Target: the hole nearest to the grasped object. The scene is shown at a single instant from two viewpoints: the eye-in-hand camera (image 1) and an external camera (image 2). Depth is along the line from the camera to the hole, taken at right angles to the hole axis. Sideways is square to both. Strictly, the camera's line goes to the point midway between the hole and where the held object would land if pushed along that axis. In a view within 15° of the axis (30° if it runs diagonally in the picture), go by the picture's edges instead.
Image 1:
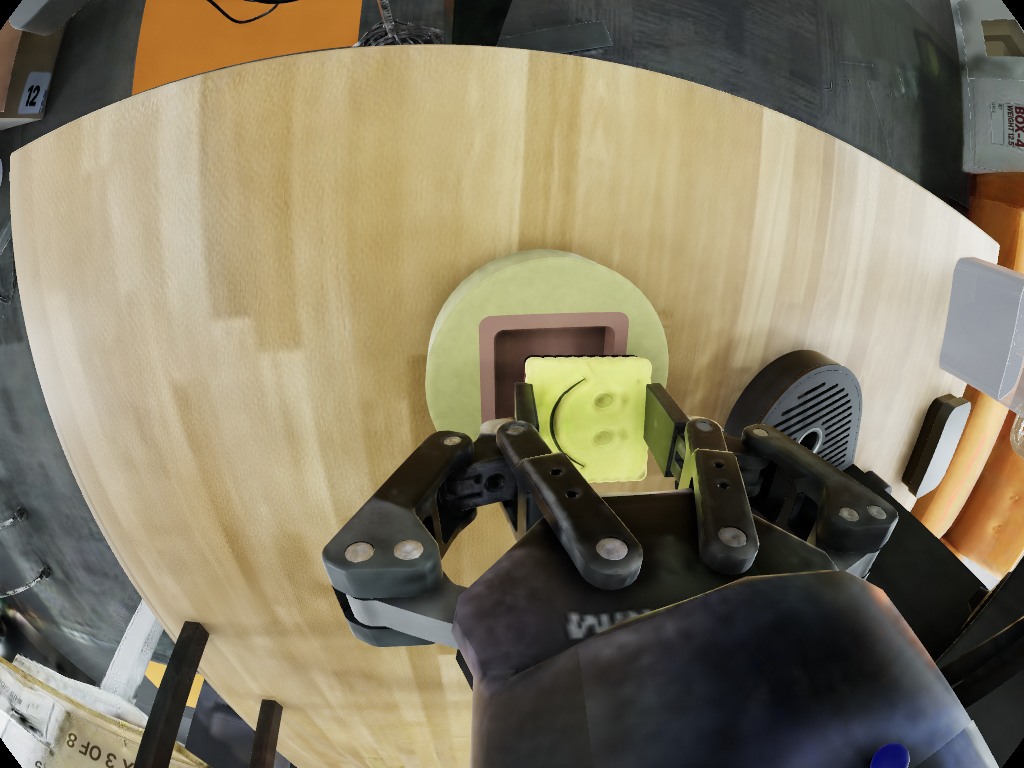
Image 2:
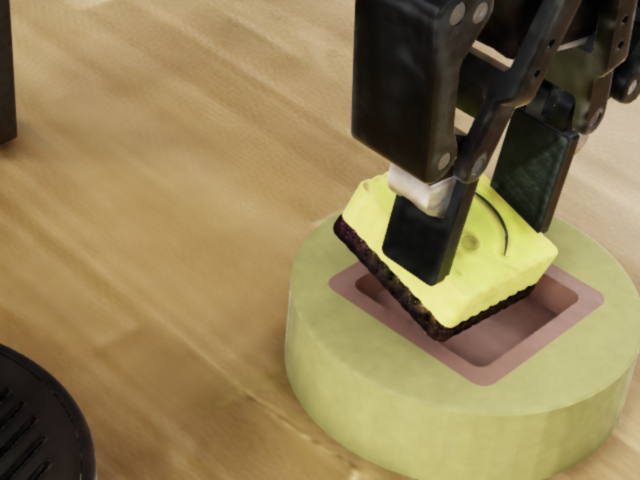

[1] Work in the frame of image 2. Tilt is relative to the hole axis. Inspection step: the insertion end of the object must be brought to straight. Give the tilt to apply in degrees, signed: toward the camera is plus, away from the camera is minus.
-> 3°

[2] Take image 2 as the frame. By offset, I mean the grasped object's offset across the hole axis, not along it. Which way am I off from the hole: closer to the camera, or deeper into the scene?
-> Closer to the camera.

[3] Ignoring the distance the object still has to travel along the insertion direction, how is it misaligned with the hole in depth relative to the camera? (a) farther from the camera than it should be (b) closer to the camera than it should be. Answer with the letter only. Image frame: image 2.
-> b

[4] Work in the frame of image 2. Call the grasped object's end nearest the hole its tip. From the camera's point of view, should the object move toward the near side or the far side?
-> Toward the far side.

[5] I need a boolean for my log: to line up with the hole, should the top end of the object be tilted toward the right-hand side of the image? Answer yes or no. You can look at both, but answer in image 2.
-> no

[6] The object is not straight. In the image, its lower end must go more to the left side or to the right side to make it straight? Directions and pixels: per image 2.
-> right

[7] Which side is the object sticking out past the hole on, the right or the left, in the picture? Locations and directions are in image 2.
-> left
